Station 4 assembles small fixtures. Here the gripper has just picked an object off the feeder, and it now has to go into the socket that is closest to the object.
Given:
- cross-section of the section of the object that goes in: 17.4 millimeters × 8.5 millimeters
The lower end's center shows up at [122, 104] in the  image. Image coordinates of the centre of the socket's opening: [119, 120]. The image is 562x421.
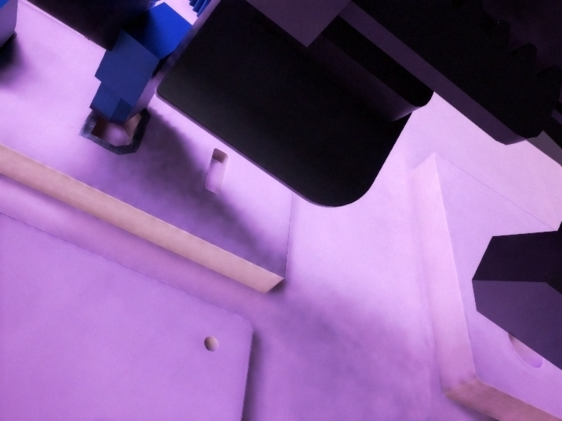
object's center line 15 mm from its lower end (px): [144, 62]
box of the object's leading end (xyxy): [91, 82, 146, 124]
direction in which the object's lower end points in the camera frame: [-0.55, 0.56, 0.62]
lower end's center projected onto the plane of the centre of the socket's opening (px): [118, 111]
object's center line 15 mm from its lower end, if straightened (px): [145, 62]
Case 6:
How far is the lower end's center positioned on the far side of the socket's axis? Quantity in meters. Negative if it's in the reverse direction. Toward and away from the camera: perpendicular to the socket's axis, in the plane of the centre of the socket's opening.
0.0031
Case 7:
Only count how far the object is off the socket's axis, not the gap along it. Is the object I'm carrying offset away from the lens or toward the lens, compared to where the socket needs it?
It's offset away from the lens.
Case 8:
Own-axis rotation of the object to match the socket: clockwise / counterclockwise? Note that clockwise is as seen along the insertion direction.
counterclockwise
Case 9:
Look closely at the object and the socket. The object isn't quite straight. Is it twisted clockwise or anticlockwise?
clockwise
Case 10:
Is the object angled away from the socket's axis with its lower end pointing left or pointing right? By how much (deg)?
right, 1 degree
